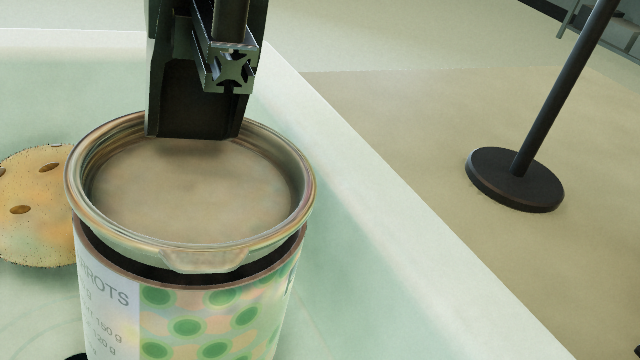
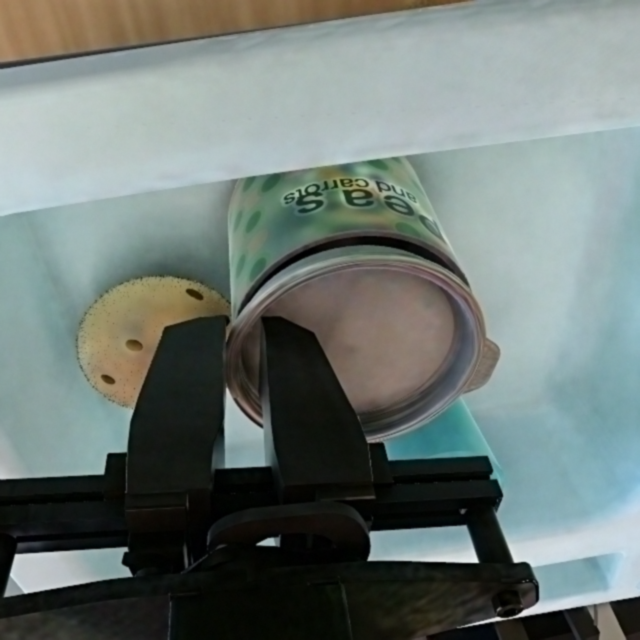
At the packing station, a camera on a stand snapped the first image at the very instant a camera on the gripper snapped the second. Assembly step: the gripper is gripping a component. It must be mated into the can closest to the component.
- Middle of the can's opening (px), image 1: (196, 203)
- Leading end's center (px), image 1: (196, 193)
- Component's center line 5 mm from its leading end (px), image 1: (197, 179)
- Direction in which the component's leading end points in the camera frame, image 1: [-0.20, 0.79, 0.57]
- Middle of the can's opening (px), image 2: (354, 332)
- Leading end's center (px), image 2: (351, 339)
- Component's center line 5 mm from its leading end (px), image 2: (354, 352)
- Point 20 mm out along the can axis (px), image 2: (368, 388)
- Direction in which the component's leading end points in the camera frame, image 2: [-0.12, -0.65, 0.75]
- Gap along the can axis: 2.4 mm
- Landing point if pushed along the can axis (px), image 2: (349, 333)
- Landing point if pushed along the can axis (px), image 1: (196, 200)

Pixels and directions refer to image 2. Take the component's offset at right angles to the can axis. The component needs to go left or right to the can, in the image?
Right

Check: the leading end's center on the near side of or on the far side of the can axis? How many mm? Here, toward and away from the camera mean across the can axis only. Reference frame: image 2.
Near side, 0.3 mm

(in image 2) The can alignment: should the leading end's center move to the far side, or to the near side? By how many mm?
Far side, 0.3 mm
